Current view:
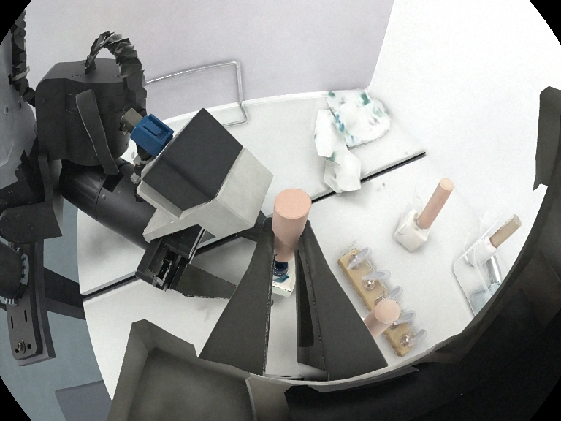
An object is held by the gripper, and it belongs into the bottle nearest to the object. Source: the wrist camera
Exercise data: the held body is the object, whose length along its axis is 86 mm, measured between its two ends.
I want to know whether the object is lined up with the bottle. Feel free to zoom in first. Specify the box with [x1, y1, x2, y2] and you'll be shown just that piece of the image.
[250, 190, 350, 290]
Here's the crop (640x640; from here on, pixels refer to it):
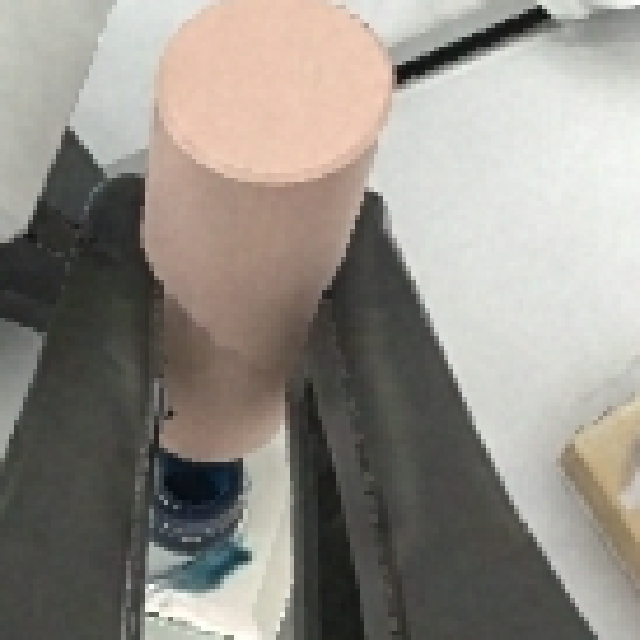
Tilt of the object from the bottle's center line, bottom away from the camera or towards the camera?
Away
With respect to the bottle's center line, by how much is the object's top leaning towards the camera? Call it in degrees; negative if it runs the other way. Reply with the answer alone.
4.0
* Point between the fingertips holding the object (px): (231, 223)
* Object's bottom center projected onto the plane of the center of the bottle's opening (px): (197, 452)
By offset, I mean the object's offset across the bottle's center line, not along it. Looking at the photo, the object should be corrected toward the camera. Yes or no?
Yes
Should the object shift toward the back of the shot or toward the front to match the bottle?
Toward the front
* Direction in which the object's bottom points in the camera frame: [-0.05, 0.45, 0.89]
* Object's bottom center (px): (198, 447)
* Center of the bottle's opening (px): (195, 470)
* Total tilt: 4.0 deg
